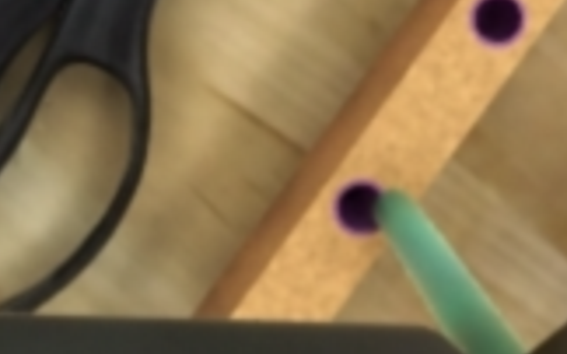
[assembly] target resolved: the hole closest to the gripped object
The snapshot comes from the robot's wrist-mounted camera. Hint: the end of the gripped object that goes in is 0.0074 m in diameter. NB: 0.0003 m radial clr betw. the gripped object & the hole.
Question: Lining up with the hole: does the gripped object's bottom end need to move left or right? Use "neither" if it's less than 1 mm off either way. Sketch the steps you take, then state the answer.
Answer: Leading end at [393, 208], hole at [361, 207]
Gap along the axis ≈ 2.7 mm
Pushed straight in, it lands at [391, 205]
Its miss has a component of 30.4 px right
Scale that way ≈ 5.76 px/mm
Offset = 30.4 / 5.76 = 5.3 mm
Answer: left
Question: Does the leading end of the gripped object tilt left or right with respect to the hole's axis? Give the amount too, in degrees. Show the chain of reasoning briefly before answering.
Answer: Leading end at [393, 208]
50 mm back along its center line: [435, 269]
If it were straight, that would be at [433, 268]
The difference has a component of 2.4 px right
At about 6.85 px/mm, that's 2.4 / 6.85 = 0.4 mm
Its back end leans asin(0.4 / 50) = 0° that way
Answer: 0°
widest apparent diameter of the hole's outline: 47 px
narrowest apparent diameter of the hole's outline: 45 px
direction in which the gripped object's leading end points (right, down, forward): [-0.13, -0.20, 0.97]
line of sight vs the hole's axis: 11°
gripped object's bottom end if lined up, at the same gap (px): [362, 210]
